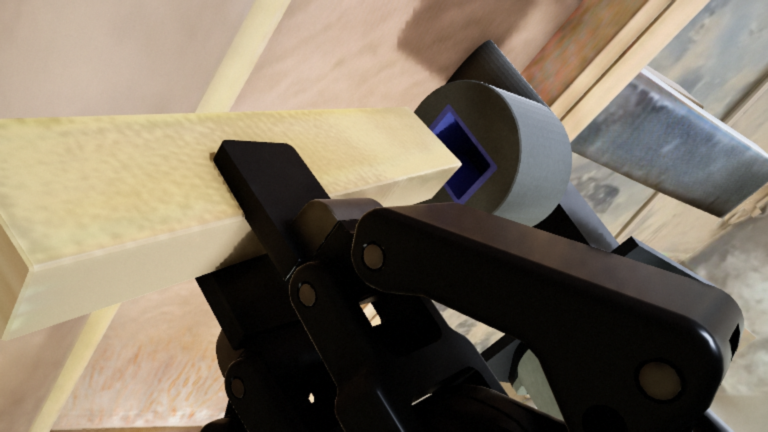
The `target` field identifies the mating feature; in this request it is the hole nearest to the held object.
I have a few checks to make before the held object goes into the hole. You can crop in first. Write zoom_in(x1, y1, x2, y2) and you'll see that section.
zoom_in(280, 0, 620, 340)
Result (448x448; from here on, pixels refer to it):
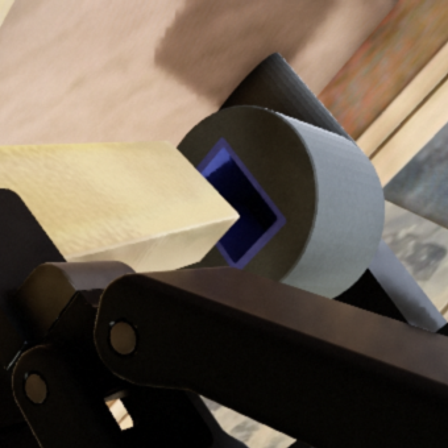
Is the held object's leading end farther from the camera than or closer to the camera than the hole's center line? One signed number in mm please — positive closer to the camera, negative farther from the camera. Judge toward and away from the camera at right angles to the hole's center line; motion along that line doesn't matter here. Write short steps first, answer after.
Leading end at [183, 201], hole at [229, 204]
Gap along the axis ≈ 29.2 mm
Pushed straight in, it lands at [238, 211]
Its miss has a component of 10.5 px closer to the camera
Scale that way ≈ 2.31 px/mm
Offset = 10.5 / 2.31 = 4.5 mm
=> 4.5
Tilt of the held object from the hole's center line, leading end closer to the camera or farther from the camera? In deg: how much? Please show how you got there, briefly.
Leading end at [183, 201]
50 mm back along its center line: [92, 217]
If it were straight, that would be at [62, 179]
The difference has a component of 29.9 px closer to the camera
At about 2.5 px/mm, that's 29.9 / 2.5 = 12.0 mm
Its rear end leans asin(12.0 / 50) = 14° that way, so its leading end points farther from the camera
=> farther, 14°
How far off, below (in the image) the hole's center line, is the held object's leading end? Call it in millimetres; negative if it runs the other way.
1.5
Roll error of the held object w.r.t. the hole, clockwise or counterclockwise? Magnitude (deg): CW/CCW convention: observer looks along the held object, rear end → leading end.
0°
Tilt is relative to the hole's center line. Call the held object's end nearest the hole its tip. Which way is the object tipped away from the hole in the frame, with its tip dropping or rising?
rising
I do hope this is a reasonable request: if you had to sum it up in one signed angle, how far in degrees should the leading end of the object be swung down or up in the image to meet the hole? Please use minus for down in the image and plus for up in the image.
-9°
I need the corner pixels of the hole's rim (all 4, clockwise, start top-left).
[223, 146], [278, 218], [234, 264], [185, 192]
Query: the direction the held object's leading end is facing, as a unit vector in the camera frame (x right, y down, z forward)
[0.53, -0.18, 0.83]
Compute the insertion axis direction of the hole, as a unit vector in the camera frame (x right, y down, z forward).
[0.69, 0.03, 0.72]
